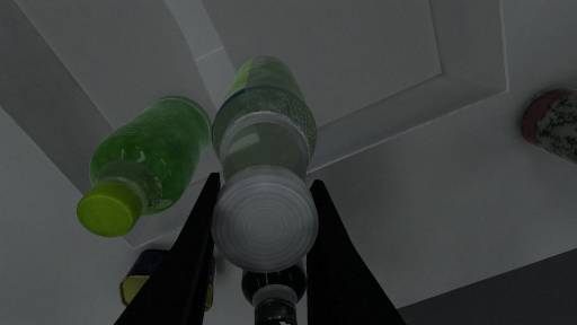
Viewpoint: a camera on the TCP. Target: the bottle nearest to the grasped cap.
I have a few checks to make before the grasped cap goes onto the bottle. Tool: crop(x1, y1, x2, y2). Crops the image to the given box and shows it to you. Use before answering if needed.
crop(140, 90, 350, 300)
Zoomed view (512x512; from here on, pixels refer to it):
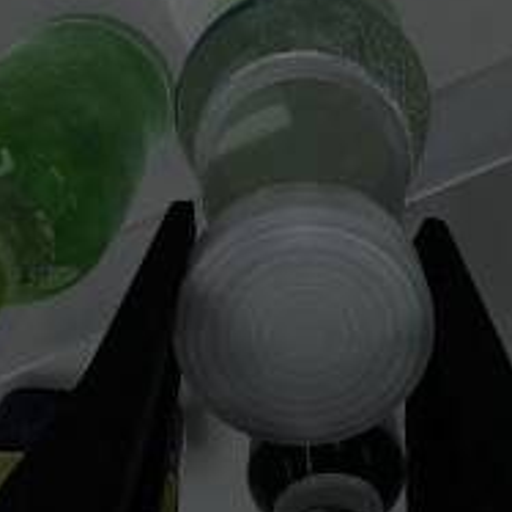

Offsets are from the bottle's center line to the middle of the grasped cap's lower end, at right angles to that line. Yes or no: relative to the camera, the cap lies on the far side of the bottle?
Yes

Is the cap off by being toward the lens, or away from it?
Away from the lens, 14.3 mm.

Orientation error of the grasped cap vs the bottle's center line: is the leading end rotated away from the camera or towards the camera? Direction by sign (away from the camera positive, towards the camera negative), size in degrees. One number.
9

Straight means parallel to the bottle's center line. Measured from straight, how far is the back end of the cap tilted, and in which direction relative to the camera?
9°, toward the camera

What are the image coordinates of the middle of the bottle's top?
x=305, y=198

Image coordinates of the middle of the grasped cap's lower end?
x=305, y=297

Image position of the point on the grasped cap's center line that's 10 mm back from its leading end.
x=305, y=326

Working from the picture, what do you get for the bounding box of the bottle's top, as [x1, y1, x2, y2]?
[201, 101, 407, 283]

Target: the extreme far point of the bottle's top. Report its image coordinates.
x=305, y=284

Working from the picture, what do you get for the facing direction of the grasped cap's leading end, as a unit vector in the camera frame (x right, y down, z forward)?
[-0.09, -0.29, 0.95]

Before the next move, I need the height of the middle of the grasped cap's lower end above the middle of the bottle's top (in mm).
8.1 mm

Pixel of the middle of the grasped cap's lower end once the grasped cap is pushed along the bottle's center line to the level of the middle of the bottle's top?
x=305, y=270

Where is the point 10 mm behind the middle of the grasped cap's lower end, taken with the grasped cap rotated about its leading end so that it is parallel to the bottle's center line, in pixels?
x=305, y=335

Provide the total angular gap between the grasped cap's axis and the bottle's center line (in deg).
9 degrees
